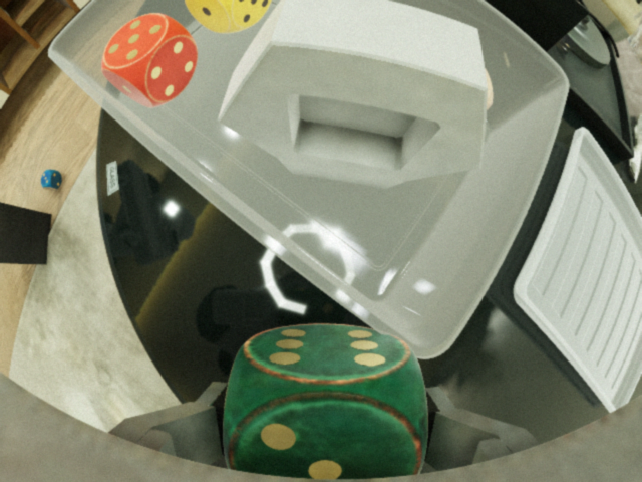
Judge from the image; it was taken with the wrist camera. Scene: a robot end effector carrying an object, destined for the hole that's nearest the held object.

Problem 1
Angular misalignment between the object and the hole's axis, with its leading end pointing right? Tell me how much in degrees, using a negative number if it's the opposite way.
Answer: -7
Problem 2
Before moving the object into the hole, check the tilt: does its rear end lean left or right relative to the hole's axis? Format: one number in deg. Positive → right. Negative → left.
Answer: 7
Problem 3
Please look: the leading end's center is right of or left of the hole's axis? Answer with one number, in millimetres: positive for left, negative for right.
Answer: -0.5
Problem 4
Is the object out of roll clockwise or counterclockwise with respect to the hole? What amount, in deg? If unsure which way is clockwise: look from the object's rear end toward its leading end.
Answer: 3° counterclockwise
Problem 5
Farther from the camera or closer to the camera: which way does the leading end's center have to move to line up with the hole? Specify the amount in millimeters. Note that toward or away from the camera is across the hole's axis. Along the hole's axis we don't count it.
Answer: 25.8 mm farther
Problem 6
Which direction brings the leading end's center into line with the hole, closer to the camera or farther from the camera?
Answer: Farther
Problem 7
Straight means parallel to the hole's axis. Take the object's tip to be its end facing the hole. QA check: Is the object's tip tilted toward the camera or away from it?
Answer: The tip is tilted 5° toward the camera.
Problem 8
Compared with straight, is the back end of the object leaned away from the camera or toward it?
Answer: Away from the camera
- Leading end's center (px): [326, 345]
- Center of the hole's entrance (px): [355, 139]
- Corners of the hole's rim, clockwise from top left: [285, 92], [444, 124], [399, 171], [293, 153]
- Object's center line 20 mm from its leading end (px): [325, 404]
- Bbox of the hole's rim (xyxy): [285, 92, 444, 171]
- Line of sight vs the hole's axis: 64°
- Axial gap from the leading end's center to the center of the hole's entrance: 73.5 mm
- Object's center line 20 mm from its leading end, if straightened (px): [316, 406]
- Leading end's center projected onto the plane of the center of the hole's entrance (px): [361, 105]
